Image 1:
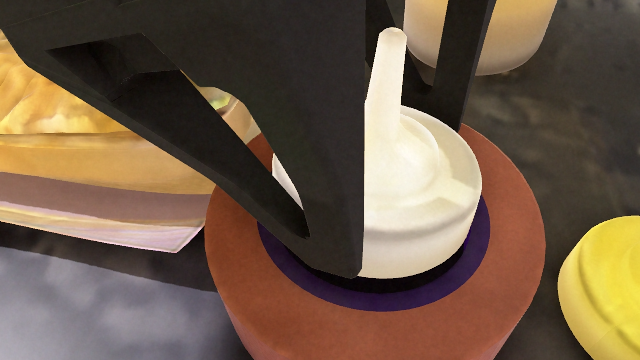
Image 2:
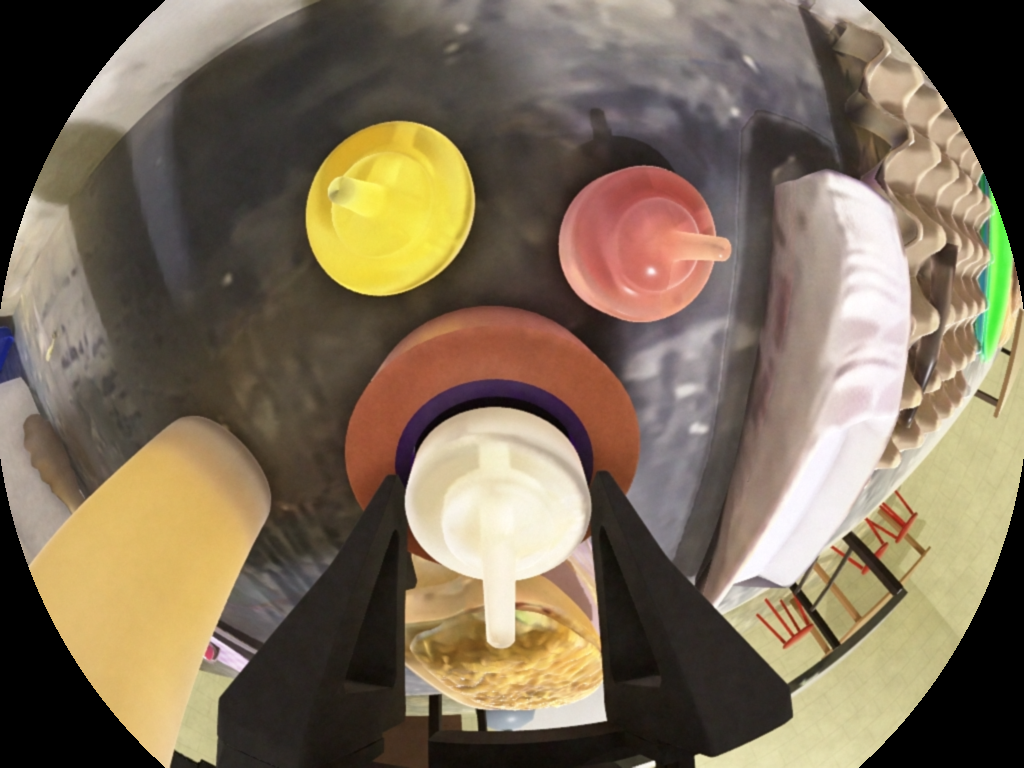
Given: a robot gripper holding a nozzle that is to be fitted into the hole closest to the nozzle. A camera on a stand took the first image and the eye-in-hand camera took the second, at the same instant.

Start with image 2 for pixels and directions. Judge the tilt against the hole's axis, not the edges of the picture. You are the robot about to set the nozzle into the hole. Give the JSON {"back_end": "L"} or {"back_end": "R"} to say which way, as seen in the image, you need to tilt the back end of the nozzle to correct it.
{"back_end": "R"}
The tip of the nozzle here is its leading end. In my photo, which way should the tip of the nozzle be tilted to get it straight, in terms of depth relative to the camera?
Toward the camera
